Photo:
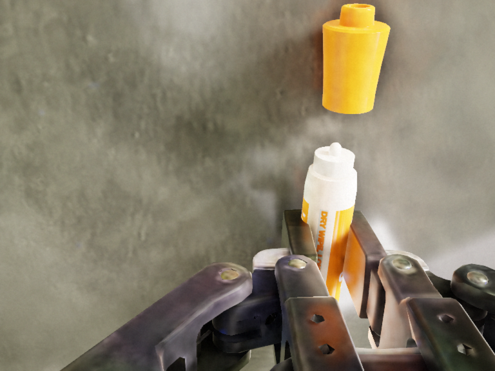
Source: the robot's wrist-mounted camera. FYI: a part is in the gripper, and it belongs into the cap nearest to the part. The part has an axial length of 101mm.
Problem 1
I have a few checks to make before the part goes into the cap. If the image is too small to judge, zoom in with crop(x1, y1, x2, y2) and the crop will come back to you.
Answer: crop(210, 80, 430, 300)
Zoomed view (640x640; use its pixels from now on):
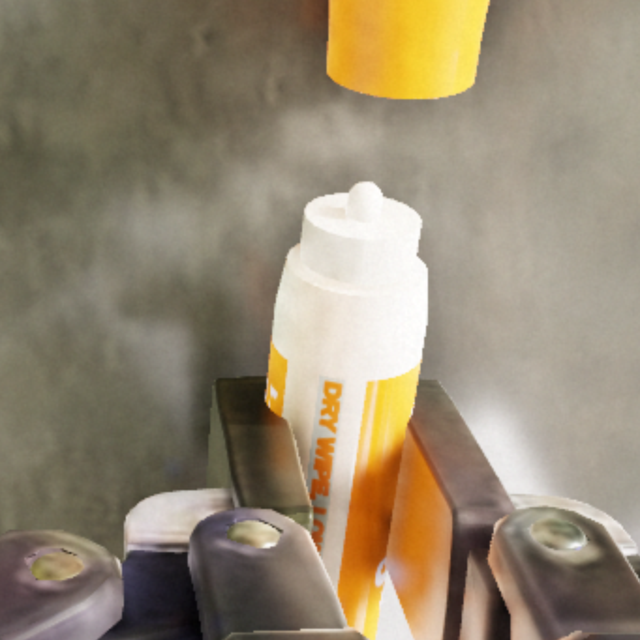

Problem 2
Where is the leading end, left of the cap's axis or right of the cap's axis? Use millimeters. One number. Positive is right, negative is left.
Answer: -2.2

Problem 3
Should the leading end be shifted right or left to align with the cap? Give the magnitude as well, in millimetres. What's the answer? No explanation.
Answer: Right, 2.2 mm

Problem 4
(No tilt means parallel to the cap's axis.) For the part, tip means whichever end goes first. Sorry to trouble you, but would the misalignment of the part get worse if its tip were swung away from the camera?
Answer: Yes

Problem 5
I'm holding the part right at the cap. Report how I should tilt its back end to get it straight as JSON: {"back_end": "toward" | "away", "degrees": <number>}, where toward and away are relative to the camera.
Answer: {"back_end": "away", "degrees": 2.0}

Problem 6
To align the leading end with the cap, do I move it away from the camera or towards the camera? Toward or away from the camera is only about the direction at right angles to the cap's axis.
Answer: Away

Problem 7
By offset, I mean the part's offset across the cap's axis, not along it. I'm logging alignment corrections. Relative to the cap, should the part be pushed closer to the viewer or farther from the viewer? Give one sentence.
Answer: It should be pushed farther from the viewer.

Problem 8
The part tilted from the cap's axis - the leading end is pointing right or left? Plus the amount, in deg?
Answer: Right, 1.5 deg

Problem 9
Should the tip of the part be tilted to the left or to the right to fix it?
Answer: The tip should be tilted to the left.

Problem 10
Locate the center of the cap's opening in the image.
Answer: [400, 73]

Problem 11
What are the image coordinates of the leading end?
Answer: [367, 182]

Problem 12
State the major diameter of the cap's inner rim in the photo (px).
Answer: 134 px

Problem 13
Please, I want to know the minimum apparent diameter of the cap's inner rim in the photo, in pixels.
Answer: 44 px

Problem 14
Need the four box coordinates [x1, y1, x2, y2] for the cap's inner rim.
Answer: [333, 51, 467, 96]

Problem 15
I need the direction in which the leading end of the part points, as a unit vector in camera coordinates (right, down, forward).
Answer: [0.03, -0.88, -0.47]

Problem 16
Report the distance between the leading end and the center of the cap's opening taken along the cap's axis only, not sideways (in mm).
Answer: 11.5 mm

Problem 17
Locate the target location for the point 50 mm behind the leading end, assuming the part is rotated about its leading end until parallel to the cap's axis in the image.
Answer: [330, 542]

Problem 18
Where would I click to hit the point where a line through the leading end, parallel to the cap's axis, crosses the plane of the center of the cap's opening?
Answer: [377, 82]
